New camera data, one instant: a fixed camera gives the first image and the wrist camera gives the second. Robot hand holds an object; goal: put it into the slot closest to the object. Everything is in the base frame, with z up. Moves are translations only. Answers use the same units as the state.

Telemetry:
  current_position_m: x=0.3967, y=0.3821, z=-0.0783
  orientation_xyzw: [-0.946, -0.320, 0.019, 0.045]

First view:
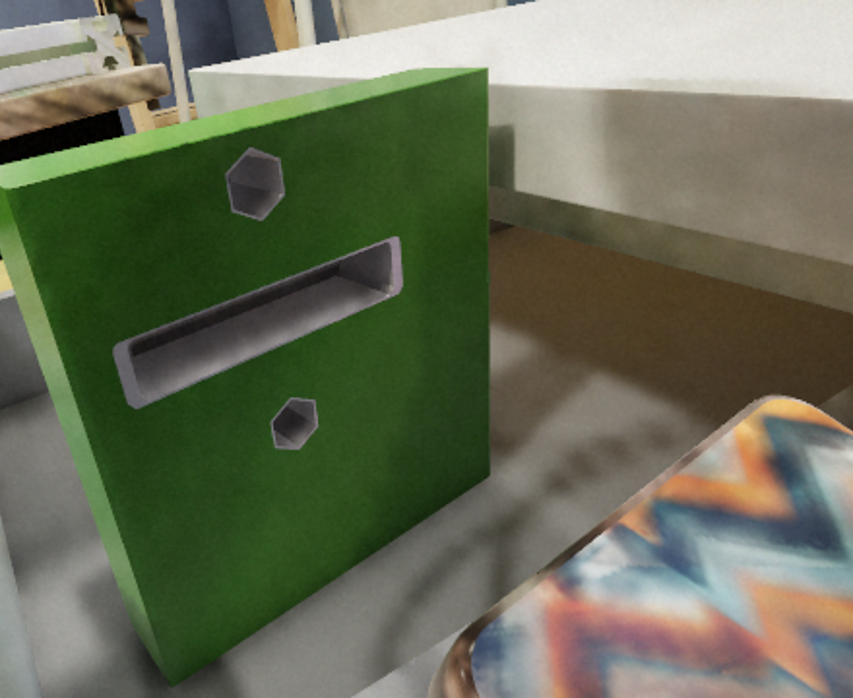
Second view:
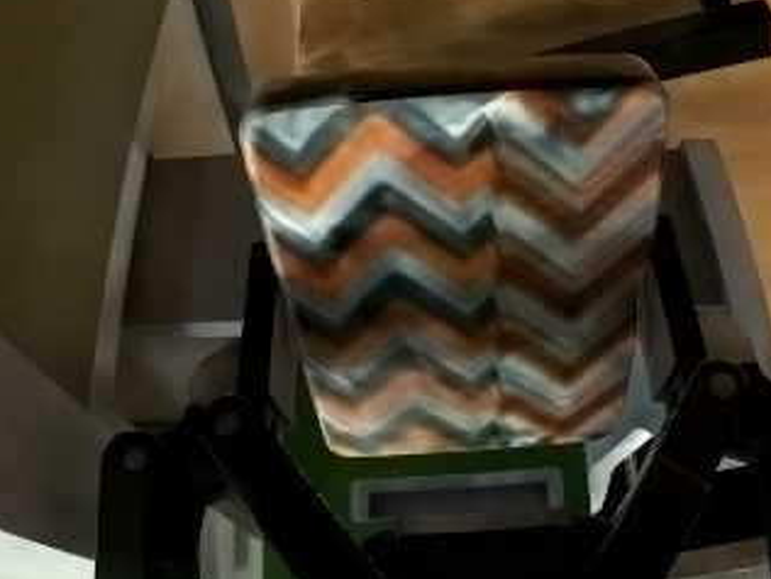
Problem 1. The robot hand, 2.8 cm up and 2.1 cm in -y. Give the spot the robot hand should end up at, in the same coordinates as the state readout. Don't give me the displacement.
x=0.3967, y=0.3611, z=-0.0503
